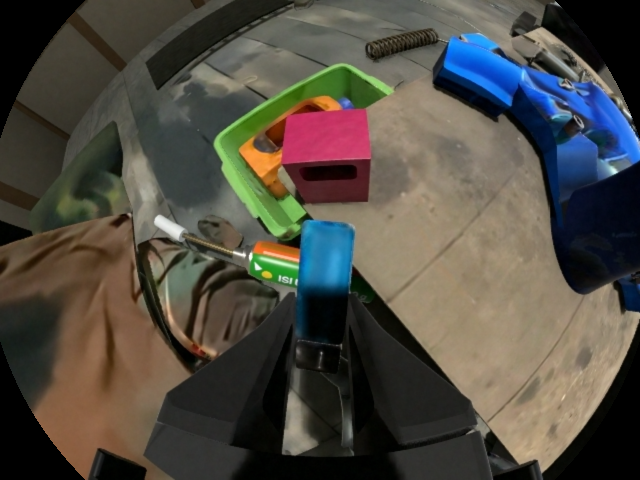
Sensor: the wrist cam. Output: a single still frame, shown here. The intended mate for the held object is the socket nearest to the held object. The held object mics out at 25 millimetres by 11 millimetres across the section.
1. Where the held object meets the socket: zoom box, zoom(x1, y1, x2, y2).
zoom(150, 30, 530, 410)
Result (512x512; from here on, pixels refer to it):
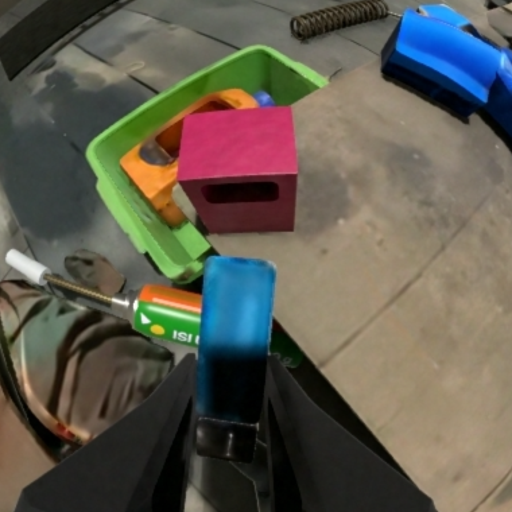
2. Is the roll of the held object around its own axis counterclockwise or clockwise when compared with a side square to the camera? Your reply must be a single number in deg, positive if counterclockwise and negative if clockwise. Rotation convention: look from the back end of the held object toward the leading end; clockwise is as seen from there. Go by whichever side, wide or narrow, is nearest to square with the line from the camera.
7
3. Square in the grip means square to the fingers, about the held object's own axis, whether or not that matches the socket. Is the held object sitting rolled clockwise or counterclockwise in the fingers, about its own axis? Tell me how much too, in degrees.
8 deg counterclockwise
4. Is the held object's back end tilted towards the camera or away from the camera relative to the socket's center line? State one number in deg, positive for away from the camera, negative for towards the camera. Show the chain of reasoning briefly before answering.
If it were straight, the held object would be seen about 73° from end-on
It's seen about 86° from end-on
Its back end leans 86 - 73 = 13° away from the camera, so its leading end points towards the camera
Answer: 13
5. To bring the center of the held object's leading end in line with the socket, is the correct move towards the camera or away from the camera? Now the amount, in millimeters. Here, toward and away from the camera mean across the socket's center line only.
3.7 mm away
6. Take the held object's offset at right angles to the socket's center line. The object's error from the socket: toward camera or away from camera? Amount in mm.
Toward camera, 3.7 mm.
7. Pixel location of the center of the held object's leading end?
(242, 258)
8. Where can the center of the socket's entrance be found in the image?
(240, 193)
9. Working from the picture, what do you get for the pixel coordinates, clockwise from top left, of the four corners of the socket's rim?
(198, 185), (278, 181), (279, 201), (207, 204)
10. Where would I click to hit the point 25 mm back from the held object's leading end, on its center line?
(235, 328)
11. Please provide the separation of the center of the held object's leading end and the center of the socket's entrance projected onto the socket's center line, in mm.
28.1
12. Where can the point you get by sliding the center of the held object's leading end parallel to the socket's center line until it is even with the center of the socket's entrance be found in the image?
(243, 188)
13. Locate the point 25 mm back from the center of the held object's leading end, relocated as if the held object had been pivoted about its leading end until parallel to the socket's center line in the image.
(240, 329)
